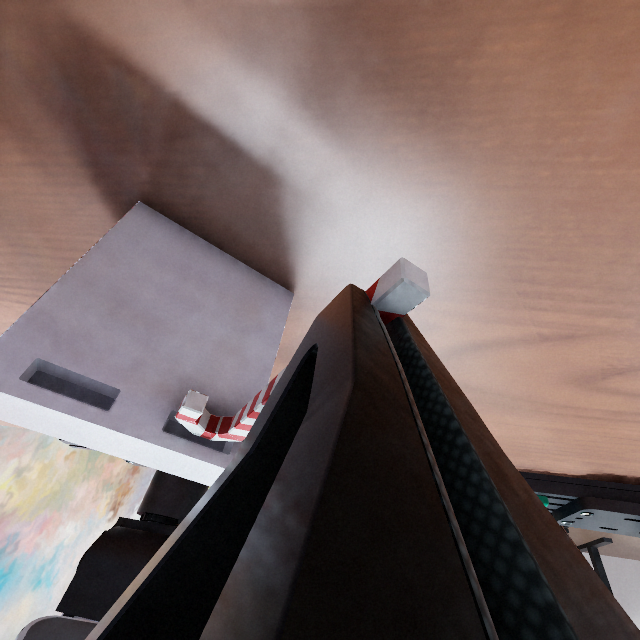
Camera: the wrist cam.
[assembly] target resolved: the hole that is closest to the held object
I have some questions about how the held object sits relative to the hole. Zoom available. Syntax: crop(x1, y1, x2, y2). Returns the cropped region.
crop(80, 250, 360, 530)
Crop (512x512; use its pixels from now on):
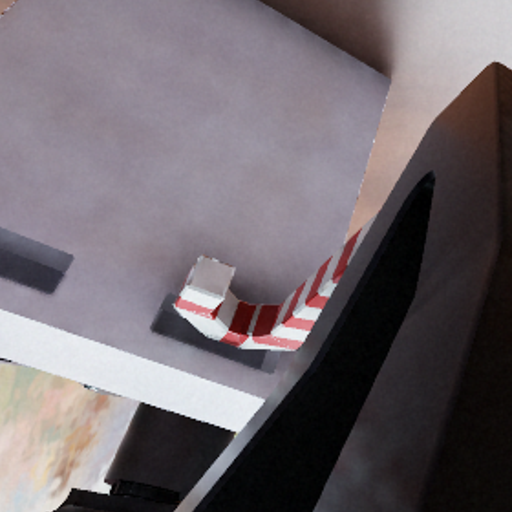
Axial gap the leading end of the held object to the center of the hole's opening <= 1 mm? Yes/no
Yes
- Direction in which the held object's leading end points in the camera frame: [-0.53, 0.53, 0.66]
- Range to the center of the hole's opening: 13.3 cm
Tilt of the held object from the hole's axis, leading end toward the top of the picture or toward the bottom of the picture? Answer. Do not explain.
Down
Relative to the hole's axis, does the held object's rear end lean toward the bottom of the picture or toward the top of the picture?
Up
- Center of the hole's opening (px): [221, 334]
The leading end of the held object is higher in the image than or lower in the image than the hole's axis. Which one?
Higher
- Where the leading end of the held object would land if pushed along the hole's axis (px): [227, 328]
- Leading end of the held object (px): [229, 327]
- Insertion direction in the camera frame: [-0.57, 0.48, 0.67]
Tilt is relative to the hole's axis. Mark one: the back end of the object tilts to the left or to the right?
left
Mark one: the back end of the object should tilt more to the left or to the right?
right
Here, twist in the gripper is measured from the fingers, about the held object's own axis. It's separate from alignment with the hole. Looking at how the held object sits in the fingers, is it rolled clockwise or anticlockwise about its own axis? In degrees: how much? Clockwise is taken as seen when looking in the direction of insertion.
Anticlockwise, 1°
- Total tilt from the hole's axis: 4°
